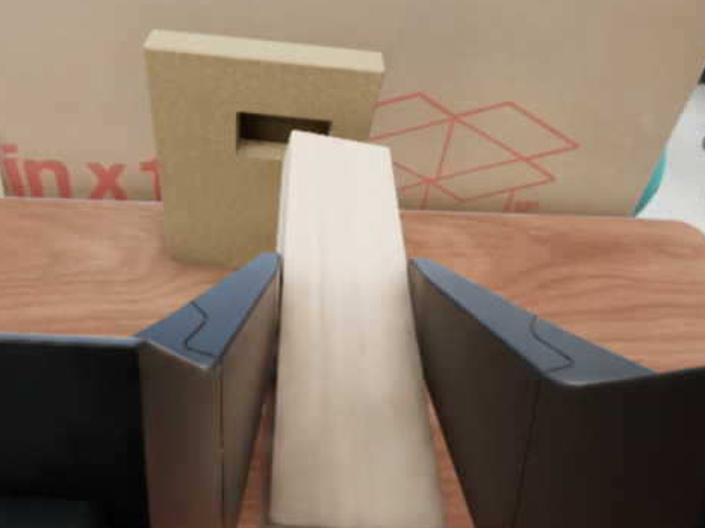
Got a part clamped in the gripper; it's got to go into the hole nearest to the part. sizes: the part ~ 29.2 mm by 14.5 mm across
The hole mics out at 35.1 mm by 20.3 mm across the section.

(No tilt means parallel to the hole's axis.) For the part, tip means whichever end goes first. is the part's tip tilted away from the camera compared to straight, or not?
no
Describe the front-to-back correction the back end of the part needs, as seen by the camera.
Leaning toward the camera
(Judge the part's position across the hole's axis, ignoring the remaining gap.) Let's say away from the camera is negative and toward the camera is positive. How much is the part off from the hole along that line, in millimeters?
+16.6 mm
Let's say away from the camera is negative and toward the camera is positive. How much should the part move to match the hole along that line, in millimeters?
-16.6 mm
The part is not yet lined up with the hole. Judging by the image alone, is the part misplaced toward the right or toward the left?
Toward the right
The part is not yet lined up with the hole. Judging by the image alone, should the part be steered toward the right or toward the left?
Toward the left
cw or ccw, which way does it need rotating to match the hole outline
ccw
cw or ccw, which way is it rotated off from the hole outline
cw
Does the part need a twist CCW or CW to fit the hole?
It needs a 7° twist CCW.
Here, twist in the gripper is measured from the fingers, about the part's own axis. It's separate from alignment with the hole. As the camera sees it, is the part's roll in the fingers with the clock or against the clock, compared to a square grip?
with the clock
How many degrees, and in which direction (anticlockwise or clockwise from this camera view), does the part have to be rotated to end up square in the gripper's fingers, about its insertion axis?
12°, anticlockwise
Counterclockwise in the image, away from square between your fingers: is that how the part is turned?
No
